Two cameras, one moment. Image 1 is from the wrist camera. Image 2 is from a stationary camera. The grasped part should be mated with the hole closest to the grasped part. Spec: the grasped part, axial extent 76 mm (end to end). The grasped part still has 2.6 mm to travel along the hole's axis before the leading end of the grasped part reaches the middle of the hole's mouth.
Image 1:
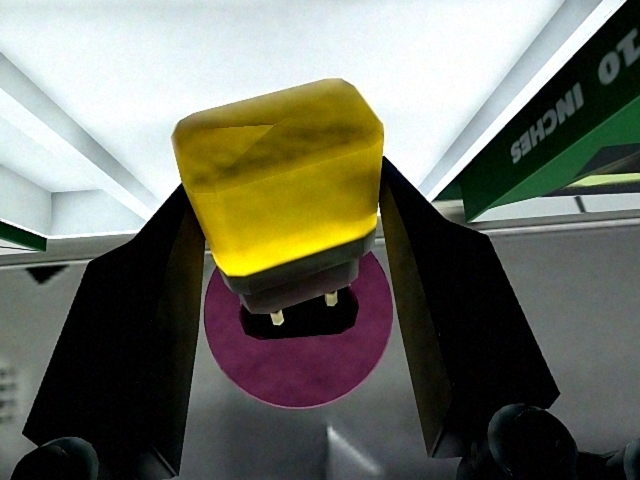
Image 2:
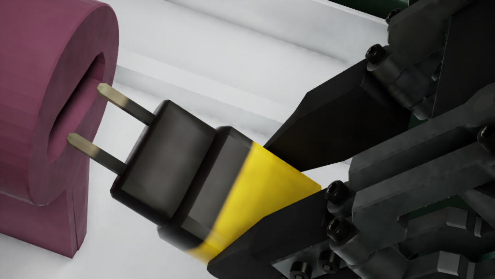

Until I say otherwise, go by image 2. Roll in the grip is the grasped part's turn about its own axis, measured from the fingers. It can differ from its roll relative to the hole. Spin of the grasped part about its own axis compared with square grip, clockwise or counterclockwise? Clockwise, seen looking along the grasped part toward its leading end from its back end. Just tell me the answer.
counterclockwise
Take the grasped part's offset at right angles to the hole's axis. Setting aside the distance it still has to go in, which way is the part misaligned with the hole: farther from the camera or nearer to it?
Nearer
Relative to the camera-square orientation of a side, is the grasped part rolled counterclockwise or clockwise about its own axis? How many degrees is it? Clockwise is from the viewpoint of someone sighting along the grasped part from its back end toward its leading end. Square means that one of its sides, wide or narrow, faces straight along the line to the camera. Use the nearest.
clockwise, 21°
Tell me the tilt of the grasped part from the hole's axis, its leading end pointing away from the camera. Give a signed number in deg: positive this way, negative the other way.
-21
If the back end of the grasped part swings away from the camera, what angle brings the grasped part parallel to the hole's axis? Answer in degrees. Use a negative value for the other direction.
-21
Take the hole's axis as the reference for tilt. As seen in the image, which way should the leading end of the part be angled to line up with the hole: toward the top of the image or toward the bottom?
bottom
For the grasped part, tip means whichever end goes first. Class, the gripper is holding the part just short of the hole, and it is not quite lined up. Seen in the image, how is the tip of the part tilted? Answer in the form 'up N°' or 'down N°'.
up 14°
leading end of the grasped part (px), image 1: (305, 312)
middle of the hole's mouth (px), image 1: (298, 309)
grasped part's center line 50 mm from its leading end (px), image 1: (289, 213)
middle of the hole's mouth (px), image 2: (77, 106)
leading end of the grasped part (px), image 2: (82, 110)
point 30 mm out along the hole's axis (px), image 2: (173, 138)
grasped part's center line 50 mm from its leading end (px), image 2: (223, 198)
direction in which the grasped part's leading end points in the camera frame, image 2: [-0.81, -0.53, -0.26]
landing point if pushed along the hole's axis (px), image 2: (74, 107)
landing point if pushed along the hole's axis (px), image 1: (305, 313)
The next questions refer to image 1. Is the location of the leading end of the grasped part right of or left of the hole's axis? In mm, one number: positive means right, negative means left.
+2
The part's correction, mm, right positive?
-2 mm
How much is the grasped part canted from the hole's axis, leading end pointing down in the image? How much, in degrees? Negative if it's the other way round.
+24
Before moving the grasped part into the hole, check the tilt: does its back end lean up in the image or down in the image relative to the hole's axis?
up
